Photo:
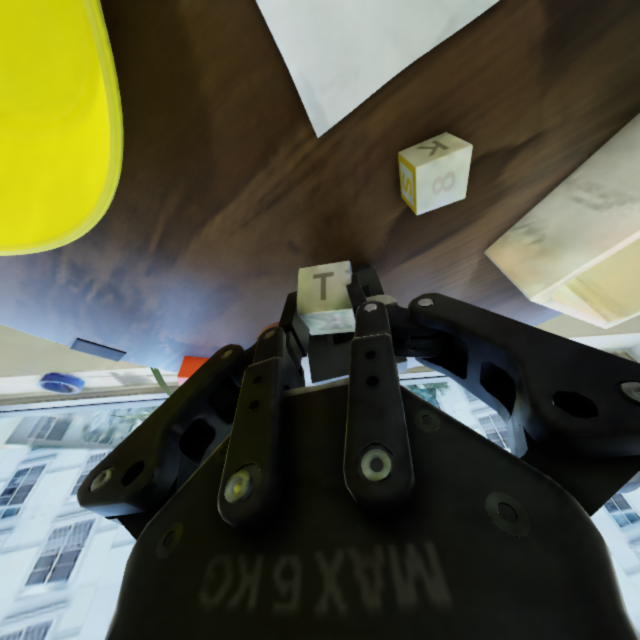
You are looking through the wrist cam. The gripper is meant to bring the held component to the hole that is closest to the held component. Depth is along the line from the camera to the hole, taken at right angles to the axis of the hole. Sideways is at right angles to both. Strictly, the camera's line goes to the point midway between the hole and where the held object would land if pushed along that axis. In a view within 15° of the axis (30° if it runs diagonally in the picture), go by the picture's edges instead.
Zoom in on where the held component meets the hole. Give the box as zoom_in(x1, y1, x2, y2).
zoom_in(280, 230, 450, 400)
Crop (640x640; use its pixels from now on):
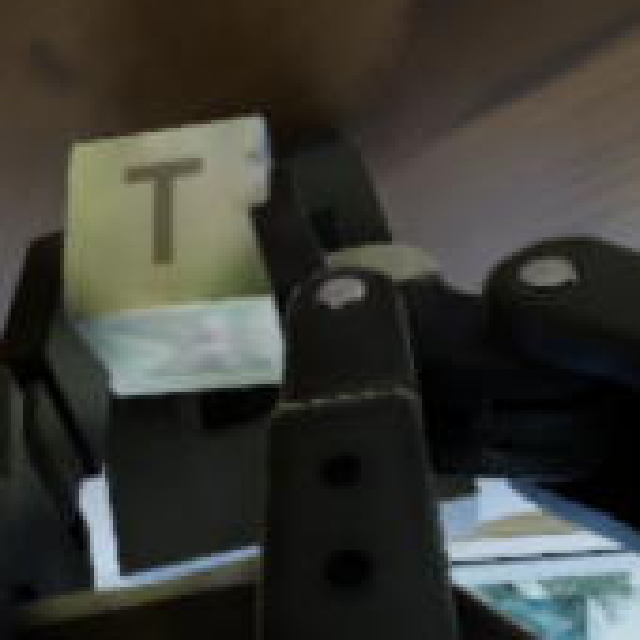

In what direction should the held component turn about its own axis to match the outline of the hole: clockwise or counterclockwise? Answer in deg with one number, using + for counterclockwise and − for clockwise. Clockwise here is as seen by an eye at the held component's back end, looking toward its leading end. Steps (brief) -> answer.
Across its leading end, its midline runs from (118, 318) to (289, 300)
Matched to the hole, that would run from (119, 331) to (287, 287)
So it's rolled about 10° clockwise
Answer: 10

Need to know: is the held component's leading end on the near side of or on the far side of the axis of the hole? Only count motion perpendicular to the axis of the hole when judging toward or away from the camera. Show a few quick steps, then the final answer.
Leading end at (201, 309), hole at (259, 319)
Gap along the axis ≈ 5.9 mm
Pushed straight in, it lands at (210, 323)
Its miss has a component of 21.0 px to the far side
Scale that way ≈ 4.98 px/mm
Offset = 21.0 / 4.98 = 4.2 mm
Answer: Far side

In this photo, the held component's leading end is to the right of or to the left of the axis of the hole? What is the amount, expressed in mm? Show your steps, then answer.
Leading end at (201, 309), hole at (259, 319)
Gap along the axis ≈ 5.9 mm
Pushed straight in, it lands at (210, 323)
Its miss has a component of 44.5 px left
Scale that way ≈ 5.67 px/mm
Offset = 44.5 / 5.67 = 7.8 mm
Answer: Left, 7.8 mm

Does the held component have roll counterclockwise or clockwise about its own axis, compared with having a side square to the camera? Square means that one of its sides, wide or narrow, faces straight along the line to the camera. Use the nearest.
Clockwise

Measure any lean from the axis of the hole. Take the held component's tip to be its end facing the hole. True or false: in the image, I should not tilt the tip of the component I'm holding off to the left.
True

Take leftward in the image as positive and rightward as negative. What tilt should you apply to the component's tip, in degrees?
-5°

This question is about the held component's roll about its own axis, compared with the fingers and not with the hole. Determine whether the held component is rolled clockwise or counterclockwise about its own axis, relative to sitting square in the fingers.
Clockwise

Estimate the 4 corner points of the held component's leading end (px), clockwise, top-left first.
(120, 245), (283, 224), (294, 383), (115, 398)

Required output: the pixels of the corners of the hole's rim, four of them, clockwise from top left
(151, 265), (332, 206), (388, 383), (183, 439)

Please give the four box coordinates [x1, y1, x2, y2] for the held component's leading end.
[115, 224, 294, 398]

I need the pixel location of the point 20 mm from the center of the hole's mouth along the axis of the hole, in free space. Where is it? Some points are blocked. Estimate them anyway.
(232, 266)

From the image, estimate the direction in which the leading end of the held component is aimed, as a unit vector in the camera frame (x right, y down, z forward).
[0.25, 0.43, 0.87]

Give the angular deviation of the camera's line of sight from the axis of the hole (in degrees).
27 degrees

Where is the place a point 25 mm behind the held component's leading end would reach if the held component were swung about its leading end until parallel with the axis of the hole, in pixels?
(155, 238)

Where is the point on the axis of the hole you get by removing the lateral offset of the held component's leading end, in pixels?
(252, 305)

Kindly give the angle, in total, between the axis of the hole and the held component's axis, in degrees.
5 degrees
